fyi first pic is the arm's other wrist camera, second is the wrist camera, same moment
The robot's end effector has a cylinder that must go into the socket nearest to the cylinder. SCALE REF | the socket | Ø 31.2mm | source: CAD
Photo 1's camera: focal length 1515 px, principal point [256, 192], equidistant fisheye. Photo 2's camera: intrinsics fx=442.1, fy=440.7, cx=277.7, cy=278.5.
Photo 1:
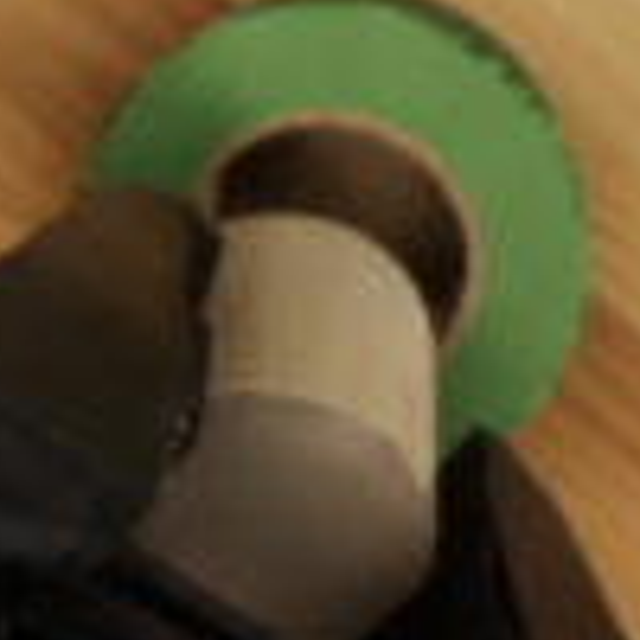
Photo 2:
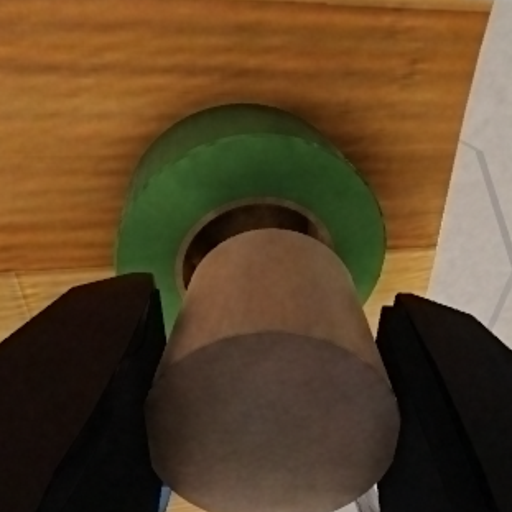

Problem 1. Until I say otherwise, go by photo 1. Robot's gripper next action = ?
Swing the cylinder's rear end 7° to the left and 11° nearer to the camera, pivoting on its leading end. Move the cylinder 1.0 mm to the right and 4.0 mm nearer to the camera. Then push it straight in.
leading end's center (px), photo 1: [283, 344]
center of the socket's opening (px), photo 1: [325, 263]
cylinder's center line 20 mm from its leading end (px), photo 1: [267, 463]
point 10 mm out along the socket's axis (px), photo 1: [315, 289]
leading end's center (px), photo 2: [271, 307]
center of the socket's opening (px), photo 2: [257, 271]
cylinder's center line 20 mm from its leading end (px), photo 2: [271, 382]
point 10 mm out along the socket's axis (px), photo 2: [265, 299]
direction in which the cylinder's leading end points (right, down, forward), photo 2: [-0.01, -0.44, 0.90]
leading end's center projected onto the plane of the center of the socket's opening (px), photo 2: [256, 254]
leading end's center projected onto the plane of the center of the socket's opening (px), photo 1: [304, 292]
